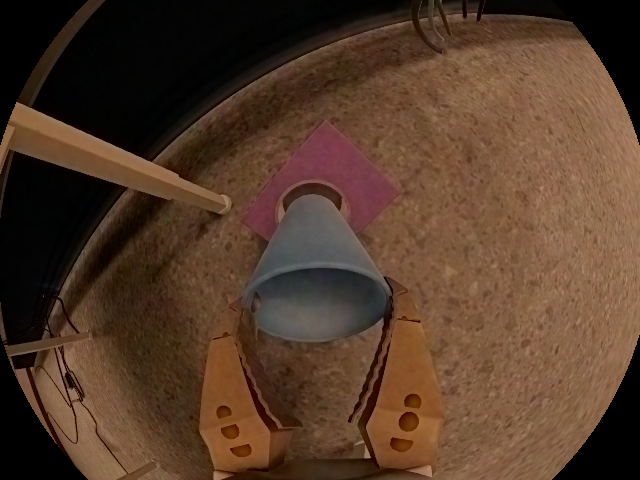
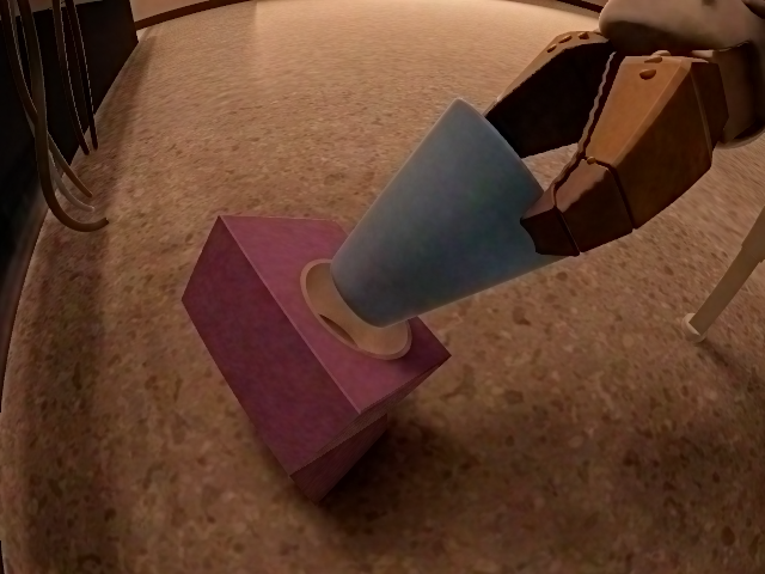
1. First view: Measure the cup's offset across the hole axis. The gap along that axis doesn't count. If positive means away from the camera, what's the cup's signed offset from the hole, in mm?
-5 mm

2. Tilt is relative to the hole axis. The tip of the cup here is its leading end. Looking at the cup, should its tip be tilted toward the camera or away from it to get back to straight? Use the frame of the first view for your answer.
away

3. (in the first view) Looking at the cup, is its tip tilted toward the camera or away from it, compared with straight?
toward

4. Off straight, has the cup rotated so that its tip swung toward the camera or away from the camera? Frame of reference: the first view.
Toward the camera
